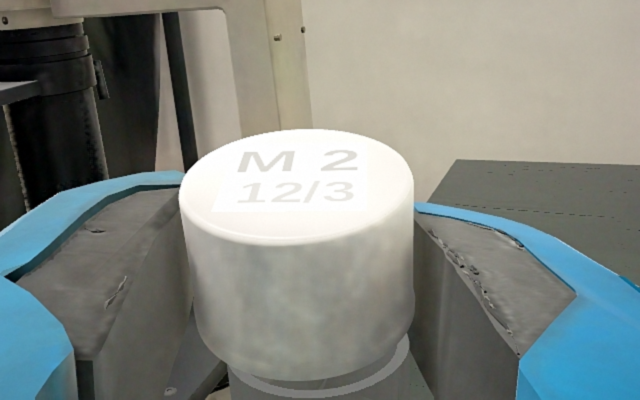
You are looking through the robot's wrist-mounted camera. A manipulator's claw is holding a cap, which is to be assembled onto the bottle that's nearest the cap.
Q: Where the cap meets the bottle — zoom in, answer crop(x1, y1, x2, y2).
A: crop(90, 20, 470, 400)
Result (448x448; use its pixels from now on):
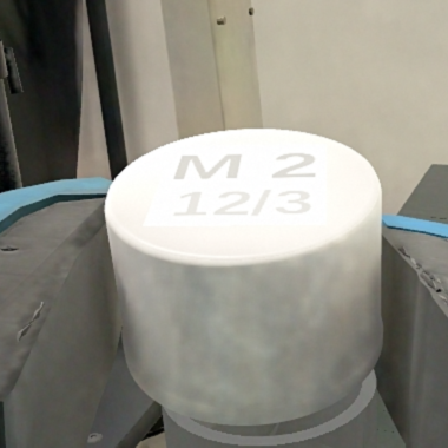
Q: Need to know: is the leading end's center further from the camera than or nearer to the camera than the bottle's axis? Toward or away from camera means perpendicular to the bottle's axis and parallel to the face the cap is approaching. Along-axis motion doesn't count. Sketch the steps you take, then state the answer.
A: Leading end at (253, 329), bottle at (268, 379)
Gap along the axis ≈ 8.2 mm
Pushed straight on, it lands at (257, 374)
Its miss has a component of 5.9 px further from the camera
Scale that way ≈ 3.24 px/mm
Offset = 5.9 / 3.24 = 1.8 mm
Final answer: further
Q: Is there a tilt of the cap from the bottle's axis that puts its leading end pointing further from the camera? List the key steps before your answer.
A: If it were straight, the cap would be seen about 62° from end-on
It's seen about 51° from end-on
Its top leans 62 - 51 = 11° nearer to the camera, so its leading end points further from the camera
Final answer: yes
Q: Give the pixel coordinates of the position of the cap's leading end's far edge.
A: (249, 258)
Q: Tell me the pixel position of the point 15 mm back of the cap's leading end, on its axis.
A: (247, 252)
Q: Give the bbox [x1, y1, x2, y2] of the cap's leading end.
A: [125, 258, 382, 425]
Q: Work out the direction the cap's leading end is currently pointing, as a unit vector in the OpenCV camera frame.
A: [0.05, 0.86, 0.51]
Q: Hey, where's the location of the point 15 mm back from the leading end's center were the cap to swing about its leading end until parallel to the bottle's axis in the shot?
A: (247, 243)
